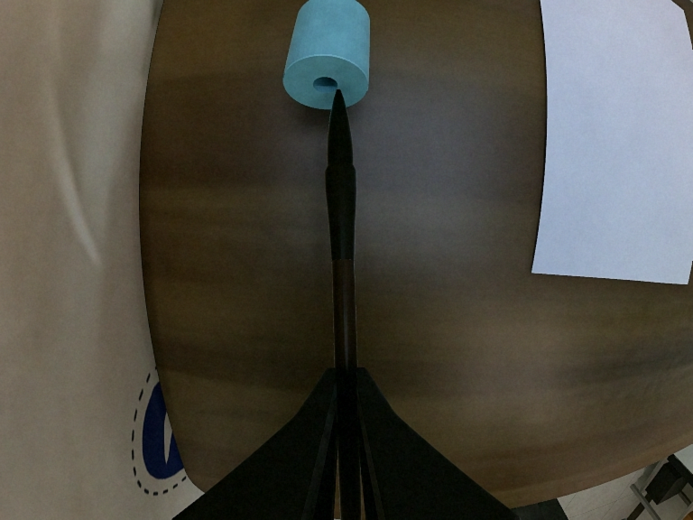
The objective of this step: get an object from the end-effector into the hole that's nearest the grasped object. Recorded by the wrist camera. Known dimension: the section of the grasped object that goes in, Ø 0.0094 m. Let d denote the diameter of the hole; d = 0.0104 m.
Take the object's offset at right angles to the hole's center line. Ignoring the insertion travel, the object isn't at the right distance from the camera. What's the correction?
Bring it closer to the camera.
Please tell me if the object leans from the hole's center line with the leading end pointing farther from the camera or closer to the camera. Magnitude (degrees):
1° closer
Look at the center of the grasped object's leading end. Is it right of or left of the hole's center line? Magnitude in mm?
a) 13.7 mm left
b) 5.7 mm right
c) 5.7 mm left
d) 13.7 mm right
b
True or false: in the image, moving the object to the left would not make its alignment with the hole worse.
True
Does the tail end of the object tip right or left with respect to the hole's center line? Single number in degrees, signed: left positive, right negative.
-5
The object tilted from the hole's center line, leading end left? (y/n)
yes
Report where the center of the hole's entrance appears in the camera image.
(325,85)
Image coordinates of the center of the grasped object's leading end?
(338,89)
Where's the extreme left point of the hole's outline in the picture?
(312,84)
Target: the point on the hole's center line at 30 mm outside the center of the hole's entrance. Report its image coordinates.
(318,144)
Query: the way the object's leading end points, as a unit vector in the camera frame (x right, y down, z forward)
[-0.03, -0.99, 0.17]
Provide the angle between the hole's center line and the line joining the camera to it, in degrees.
49
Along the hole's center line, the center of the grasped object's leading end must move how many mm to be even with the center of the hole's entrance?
0.4 mm
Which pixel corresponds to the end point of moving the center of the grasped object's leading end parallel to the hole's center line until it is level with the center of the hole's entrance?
(338,88)
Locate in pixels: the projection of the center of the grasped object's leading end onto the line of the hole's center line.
(325,85)
